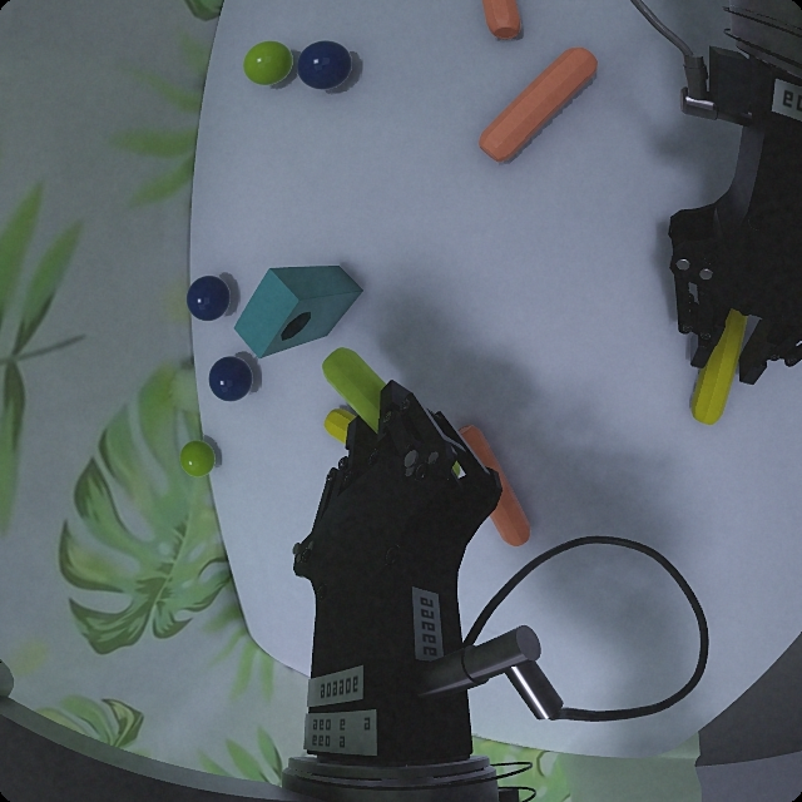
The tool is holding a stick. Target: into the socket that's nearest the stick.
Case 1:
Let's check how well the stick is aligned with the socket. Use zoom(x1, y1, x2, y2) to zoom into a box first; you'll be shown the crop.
zoom(280, 280, 440, 440)
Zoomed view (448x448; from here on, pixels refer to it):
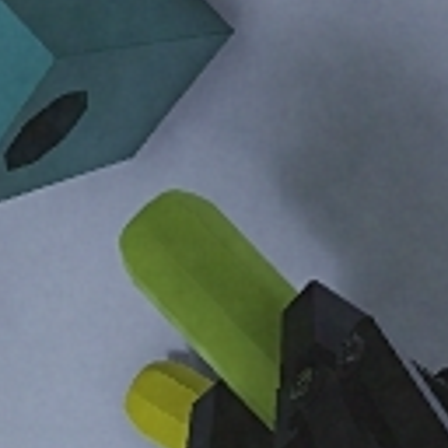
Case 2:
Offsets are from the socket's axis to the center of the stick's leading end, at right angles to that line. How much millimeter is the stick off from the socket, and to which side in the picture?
3 mm to the right
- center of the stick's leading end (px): [146, 215]
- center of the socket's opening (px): [46, 130]
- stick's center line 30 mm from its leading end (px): [263, 339]
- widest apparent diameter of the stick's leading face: 87 px
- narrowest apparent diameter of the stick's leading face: 19 px
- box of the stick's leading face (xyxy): [113, 184, 178, 246]
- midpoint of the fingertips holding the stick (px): [289, 355]
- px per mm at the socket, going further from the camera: 1.8
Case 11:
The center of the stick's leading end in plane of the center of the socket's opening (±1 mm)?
no
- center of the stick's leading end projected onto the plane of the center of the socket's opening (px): [53, 115]
